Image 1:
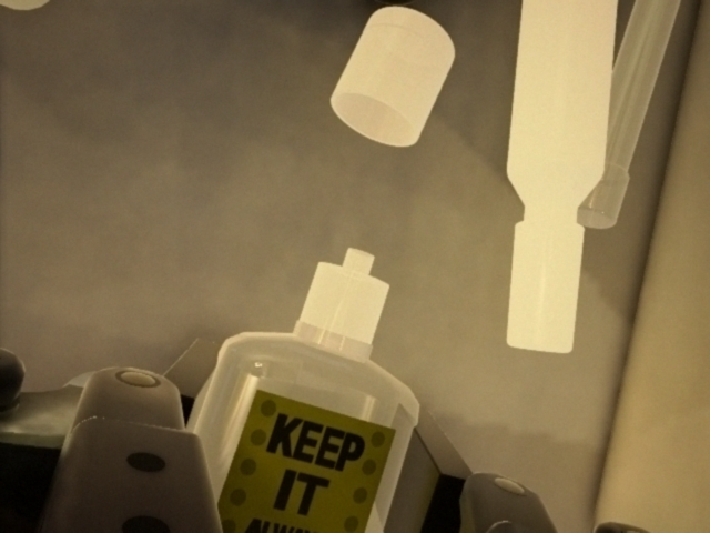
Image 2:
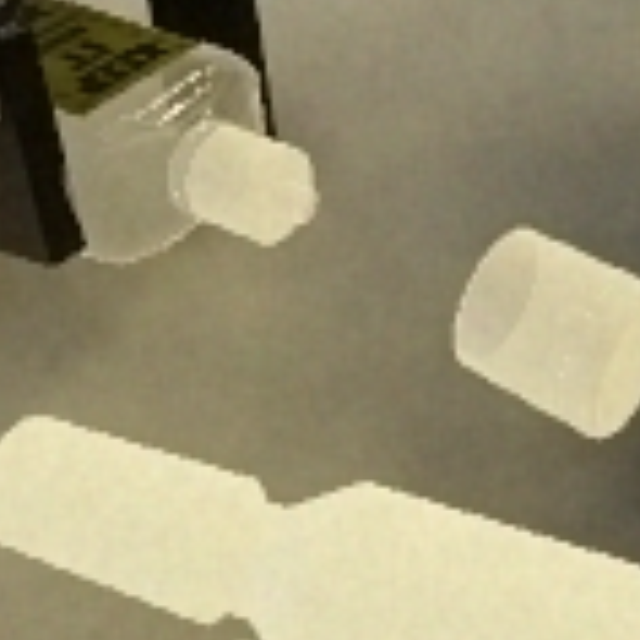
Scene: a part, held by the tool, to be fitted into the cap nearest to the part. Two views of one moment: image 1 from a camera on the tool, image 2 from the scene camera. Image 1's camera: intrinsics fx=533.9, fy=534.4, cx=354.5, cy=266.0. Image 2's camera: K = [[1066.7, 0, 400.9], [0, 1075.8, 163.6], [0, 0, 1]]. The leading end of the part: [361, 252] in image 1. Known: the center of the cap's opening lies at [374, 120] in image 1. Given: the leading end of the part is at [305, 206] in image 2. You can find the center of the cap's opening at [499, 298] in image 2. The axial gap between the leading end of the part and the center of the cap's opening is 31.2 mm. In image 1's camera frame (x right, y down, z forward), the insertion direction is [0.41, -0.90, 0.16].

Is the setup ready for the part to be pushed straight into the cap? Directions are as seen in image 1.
No. Tilt the part's tail end 6° to the left, pivoting on its leading end. Move the part 9.9 mm to the left and 6.2 mm away from the viewer. Then push it straight in.
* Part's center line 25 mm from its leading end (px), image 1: [324, 364]
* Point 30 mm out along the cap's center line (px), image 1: [320, 233]
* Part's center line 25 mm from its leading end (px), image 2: [188, 160]
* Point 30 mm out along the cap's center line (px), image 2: [351, 222]
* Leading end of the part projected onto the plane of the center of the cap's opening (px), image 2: [464, 287]
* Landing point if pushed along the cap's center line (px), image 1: [418, 128]
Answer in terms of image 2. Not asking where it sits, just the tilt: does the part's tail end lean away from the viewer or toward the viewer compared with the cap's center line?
Toward
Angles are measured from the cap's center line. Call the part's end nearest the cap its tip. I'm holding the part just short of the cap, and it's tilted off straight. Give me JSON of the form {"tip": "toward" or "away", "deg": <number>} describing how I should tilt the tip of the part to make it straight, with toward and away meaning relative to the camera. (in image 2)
{"tip": "toward", "deg": 4}
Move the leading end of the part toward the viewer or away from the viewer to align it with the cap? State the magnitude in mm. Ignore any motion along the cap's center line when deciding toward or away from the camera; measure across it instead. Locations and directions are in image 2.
11.7 mm away
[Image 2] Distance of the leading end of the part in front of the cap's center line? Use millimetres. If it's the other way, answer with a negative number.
11.7
